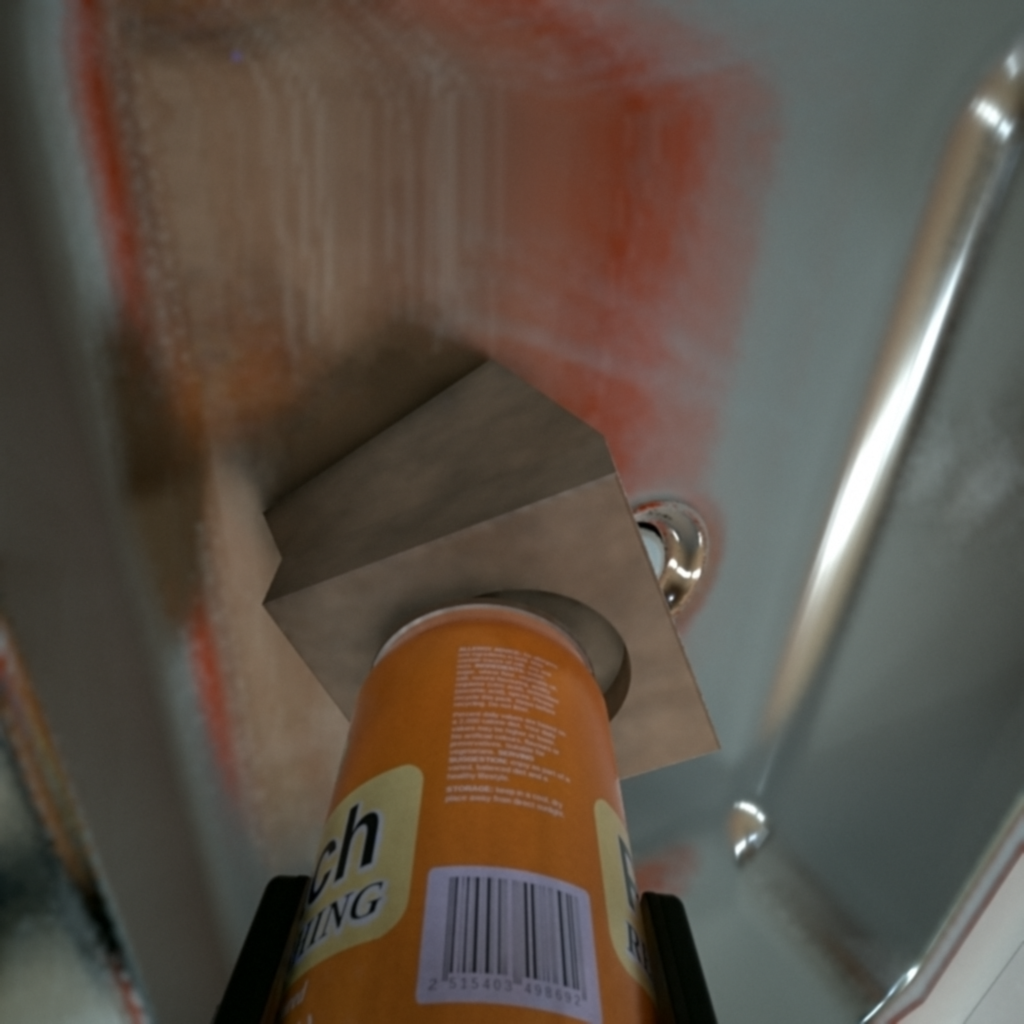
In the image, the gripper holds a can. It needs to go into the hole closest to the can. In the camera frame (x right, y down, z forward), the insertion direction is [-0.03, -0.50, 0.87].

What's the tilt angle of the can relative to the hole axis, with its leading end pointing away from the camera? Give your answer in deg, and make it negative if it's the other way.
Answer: 1
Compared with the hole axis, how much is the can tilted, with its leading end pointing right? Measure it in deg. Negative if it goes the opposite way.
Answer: 1
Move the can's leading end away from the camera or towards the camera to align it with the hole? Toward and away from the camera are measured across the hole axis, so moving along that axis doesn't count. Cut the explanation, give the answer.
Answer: away
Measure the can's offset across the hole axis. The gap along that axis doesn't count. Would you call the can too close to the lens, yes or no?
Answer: Yes
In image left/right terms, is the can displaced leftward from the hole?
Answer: Yes
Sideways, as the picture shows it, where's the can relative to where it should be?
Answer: Too far left
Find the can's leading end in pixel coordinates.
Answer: [482, 687]
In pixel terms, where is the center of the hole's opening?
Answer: [518, 681]
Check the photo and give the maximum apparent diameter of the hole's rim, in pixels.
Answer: 227
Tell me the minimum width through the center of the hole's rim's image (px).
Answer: 170
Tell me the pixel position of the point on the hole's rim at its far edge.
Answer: [518, 760]
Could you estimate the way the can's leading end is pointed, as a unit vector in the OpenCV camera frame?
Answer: [-0.01, -0.48, 0.87]
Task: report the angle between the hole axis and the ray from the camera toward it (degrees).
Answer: 43
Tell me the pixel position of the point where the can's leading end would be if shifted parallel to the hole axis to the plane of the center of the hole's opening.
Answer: [482, 671]
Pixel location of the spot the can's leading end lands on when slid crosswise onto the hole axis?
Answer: [518, 696]
